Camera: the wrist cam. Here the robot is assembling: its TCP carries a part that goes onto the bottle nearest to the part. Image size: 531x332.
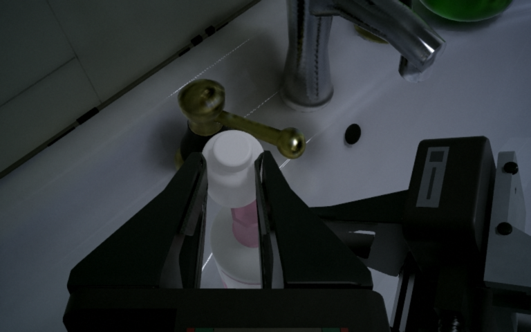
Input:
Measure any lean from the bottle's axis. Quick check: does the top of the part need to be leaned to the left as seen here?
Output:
Yes.

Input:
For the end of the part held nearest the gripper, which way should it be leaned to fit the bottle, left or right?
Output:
left

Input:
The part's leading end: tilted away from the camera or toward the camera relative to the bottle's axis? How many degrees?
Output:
6.9° away

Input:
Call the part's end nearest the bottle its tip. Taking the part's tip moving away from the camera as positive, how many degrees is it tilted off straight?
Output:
6.9°

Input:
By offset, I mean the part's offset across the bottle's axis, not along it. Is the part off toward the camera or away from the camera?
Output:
away from the camera

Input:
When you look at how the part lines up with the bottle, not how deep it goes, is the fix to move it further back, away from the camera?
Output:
No

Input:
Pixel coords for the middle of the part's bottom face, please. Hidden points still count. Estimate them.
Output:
(234, 180)

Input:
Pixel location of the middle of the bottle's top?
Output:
(251, 208)

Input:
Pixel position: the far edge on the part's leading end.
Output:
(230, 154)

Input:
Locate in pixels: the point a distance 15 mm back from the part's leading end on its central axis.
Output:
(233, 165)

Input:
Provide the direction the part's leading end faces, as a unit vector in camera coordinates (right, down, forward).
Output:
[-0.04, 0.41, 0.91]

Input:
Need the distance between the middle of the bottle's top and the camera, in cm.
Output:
20.2 cm

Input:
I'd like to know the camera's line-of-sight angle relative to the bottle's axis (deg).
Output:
26.0

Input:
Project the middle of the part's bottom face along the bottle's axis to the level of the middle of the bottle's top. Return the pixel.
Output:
(236, 192)
